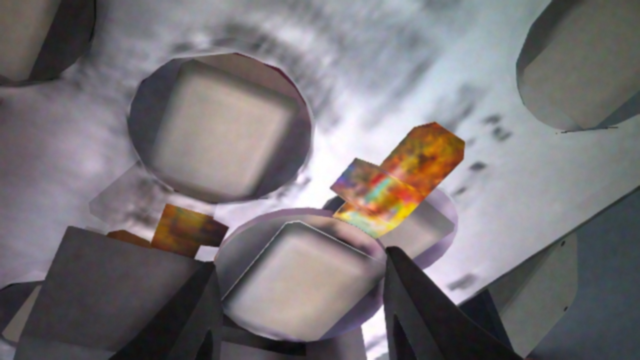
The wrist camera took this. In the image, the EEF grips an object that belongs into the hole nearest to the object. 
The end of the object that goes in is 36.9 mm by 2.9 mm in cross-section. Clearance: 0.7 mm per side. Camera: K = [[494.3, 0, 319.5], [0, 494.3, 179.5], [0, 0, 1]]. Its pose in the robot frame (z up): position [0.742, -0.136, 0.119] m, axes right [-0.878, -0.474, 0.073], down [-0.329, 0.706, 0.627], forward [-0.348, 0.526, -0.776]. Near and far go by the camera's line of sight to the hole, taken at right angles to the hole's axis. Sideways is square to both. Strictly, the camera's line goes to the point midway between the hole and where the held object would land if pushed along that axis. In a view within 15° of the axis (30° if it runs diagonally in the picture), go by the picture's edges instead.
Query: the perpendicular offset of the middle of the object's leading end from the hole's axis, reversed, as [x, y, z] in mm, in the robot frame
[2.4, 0.0, -1.3]
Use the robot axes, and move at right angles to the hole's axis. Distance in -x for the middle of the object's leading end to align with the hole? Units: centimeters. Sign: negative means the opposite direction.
-0.2
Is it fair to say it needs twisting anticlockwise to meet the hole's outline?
Yes
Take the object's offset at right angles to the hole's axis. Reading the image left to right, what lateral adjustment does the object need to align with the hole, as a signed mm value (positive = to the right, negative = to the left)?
-3 mm
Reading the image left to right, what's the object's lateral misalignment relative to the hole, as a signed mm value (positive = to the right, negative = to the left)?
+3 mm
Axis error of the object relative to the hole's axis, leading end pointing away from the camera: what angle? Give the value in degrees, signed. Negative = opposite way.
-3.0
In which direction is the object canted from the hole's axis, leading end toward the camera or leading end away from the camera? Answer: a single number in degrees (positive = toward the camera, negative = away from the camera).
3.0
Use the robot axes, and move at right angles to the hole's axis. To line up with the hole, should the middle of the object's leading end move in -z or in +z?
-z
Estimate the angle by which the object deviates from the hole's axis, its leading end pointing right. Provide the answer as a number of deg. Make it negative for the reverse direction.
-4.0
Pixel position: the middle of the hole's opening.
(240, 337)
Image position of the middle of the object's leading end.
(258, 331)
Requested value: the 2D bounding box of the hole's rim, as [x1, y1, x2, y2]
[166, 313, 306, 355]
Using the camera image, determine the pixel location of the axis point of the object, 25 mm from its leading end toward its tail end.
(311, 272)
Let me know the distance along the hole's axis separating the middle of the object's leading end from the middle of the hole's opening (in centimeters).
0.6
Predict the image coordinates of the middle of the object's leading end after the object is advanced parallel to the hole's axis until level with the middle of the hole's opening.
(248, 343)
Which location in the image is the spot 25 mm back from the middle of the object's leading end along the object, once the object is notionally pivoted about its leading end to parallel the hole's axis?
(303, 270)
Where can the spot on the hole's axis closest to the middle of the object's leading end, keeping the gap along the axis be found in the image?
(249, 324)
